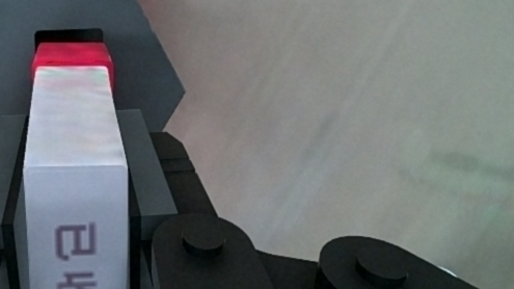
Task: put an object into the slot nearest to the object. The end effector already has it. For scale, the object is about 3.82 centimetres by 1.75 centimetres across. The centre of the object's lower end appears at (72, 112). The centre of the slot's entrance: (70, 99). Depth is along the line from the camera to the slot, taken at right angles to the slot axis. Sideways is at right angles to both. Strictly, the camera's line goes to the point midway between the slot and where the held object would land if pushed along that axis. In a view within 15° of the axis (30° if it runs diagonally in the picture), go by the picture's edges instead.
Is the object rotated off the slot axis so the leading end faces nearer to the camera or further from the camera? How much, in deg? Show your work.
Leading end at (72, 112)
50 mm back along its center line: (74, 214)
If it were straight, that would be at (116, 212)
The difference has a component of 14.0 px nearer to the camera
At about 5.16 px/mm, that's 14.0 / 5.16 = 2.7 mm
Its tail end leans asin(2.7 / 50) = 3° that way, so its leading end points further from the camera
Final answer: Further, 3°
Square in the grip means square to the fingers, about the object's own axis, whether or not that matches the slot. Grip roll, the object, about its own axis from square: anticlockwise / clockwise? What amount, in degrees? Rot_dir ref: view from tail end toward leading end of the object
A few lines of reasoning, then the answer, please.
Across its leading end, its midline runs from (40, 112) to (105, 111)
Square in the fingers, that would run from (40, 113) to (105, 110)
So it's rolled about 2° clockwise
Final answer: Clockwise, 2°
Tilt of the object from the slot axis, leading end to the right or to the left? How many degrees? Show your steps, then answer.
Leading end at (72, 112)
50 mm back along its center line: (74, 214)
If it were straight, that would be at (116, 212)
The difference has a component of 38.5 px to the left
At about 6.04 px/mm, that's 38.5 / 6.04 = 6.4 mm
Its tail end leans asin(6.4 / 50) = 7° that way, so its leading end points to the right
Final answer: Right, 7°
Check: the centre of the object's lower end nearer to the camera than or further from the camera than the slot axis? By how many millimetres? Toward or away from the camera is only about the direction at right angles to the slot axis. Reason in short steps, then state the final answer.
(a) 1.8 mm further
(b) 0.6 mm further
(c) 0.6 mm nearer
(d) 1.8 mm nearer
Leading end at (72, 112), slot at (70, 99)
Gap along the axis ≈ 5.0 mm
Pushed straight in, it lands at (70, 106)
Its miss has a component of 6.1 px further from the camera
Scale that way ≈ 3.38 px/mm
Offset = 6.1 / 3.38 = 1.8 mm
Final answer: a
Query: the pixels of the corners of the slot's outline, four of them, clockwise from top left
(34, 30), (103, 28), (102, 161), (39, 166)
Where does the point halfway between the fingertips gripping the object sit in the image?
(73, 170)
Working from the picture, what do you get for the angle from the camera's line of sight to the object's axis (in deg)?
20°
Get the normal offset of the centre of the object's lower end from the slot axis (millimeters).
2.0 mm
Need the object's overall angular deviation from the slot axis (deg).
8°
